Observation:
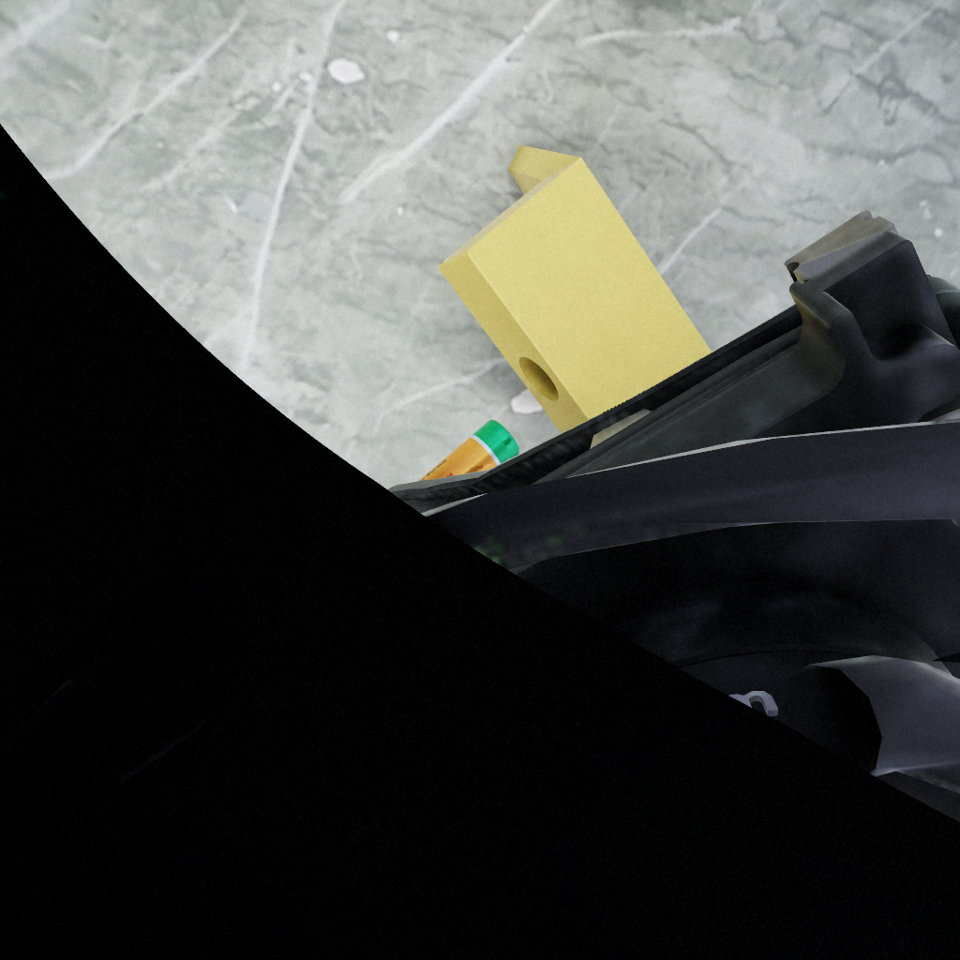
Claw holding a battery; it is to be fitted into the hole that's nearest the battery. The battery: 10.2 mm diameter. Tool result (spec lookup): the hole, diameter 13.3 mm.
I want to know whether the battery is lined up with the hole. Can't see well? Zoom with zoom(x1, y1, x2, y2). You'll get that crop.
zoom(400, 280, 650, 530)
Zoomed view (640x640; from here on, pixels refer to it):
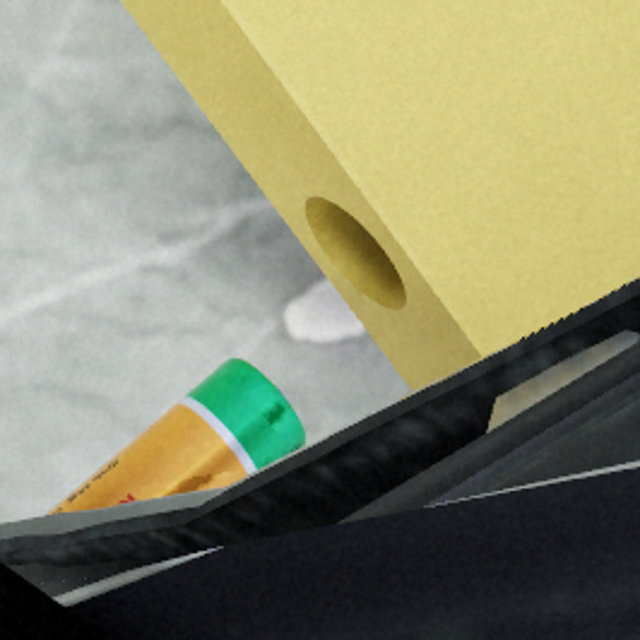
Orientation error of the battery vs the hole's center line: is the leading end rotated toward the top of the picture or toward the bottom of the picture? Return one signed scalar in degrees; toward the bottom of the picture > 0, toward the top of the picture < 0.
+0.8
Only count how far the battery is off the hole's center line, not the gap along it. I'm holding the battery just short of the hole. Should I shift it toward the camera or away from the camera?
I should shift it away from the camera.
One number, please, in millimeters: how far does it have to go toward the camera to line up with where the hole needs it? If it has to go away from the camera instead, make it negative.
-8 mm
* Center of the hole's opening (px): (355, 253)
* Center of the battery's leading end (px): (278, 391)
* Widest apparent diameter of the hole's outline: 145 px
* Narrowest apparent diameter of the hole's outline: 48 px
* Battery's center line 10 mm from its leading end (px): (194, 465)
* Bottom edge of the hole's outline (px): (402, 308)
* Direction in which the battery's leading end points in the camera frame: [0.74, -0.64, 0.20]
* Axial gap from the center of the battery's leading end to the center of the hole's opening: 16 mm
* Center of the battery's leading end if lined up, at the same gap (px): (225, 367)
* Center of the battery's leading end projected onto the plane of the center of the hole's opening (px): (412, 273)
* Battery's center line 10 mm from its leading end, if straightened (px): (195, 466)
